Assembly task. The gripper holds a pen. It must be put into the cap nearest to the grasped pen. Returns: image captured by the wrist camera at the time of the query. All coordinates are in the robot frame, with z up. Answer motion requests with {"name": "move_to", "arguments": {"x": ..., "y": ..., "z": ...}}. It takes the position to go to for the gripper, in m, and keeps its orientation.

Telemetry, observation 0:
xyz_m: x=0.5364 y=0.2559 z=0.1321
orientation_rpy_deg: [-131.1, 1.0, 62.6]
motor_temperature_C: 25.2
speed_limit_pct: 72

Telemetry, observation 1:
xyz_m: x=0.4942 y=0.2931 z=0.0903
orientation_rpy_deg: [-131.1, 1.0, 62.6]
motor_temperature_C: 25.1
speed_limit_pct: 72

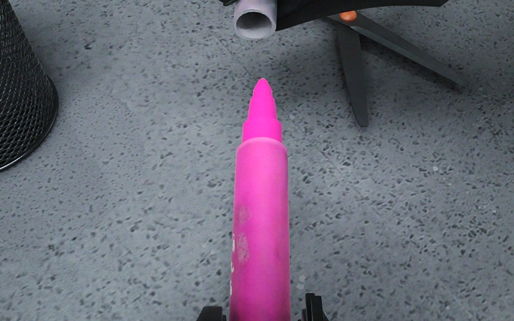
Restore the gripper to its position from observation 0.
{"name": "move_to", "arguments": {"x": 0.5364, "y": 0.2559, "z": 0.1321}}
